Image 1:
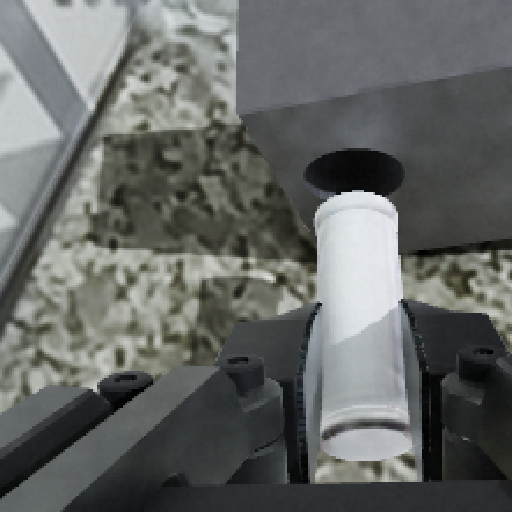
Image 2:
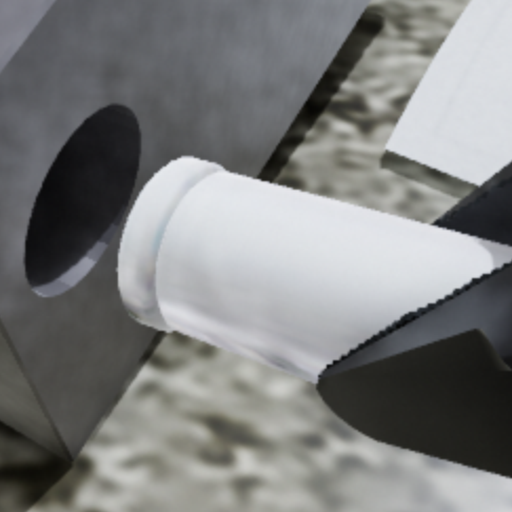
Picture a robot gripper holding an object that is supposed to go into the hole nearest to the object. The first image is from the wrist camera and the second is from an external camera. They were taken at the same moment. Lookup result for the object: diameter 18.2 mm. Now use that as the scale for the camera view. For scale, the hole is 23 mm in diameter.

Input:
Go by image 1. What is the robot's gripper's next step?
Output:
Swing the object's back end 10° farther from the camera, pivoting on its leading end. Then slide it straight in.
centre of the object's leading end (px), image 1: (356, 216)
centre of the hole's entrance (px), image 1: (354, 177)
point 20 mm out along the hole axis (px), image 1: (358, 257)
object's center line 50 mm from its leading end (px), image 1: (367, 429)
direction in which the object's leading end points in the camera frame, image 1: [-0.04, -0.84, 0.54]
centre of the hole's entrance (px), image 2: (85, 202)
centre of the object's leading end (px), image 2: (163, 239)
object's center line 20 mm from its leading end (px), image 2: (348, 298)
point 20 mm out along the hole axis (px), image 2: (253, 276)
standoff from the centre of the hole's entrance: 9.8 mm
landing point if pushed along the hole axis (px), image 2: (85, 204)
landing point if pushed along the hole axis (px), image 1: (354, 178)

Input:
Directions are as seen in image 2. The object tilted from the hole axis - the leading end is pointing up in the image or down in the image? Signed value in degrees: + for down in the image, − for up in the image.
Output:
+6

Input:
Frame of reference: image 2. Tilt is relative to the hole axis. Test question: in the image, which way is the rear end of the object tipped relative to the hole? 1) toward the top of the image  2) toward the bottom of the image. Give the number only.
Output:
1
